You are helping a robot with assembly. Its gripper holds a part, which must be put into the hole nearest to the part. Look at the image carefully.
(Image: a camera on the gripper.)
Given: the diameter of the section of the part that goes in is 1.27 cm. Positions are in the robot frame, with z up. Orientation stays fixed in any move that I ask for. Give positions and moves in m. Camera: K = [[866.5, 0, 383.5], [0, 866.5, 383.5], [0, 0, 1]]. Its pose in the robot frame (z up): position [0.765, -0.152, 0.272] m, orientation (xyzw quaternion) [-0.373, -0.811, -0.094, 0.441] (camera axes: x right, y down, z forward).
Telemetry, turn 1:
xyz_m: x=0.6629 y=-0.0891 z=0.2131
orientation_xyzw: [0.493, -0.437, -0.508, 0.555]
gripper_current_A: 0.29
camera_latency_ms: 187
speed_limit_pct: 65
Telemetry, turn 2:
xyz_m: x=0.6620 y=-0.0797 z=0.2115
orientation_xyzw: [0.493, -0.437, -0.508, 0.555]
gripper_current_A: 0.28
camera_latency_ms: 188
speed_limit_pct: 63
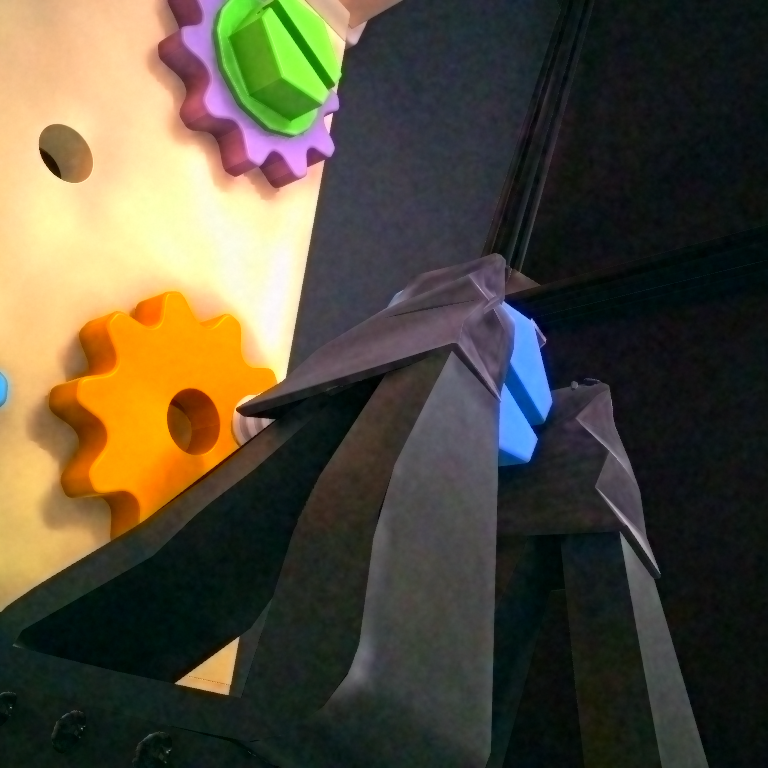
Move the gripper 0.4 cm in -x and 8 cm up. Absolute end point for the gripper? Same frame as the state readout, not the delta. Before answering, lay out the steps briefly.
Now at x=0.6620 y=-0.0797 z=0.2115
Move by x=-0.0040 y=0.0000 z=0.0800
x: 0.6620 - 0.0040 = 0.6580
y: -0.0797 + 0.0000 = -0.0797
z: 0.2115 + 0.0800 = 0.2915
Answer: x=0.6580 y=-0.0797 z=0.2915

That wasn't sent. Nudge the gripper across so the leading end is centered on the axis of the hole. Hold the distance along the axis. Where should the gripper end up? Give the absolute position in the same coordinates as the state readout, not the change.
x=0.6626 y=-0.0834 z=0.2115

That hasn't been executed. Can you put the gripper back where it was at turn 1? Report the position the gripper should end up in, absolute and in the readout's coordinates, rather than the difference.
x=0.6629 y=-0.0891 z=0.2131
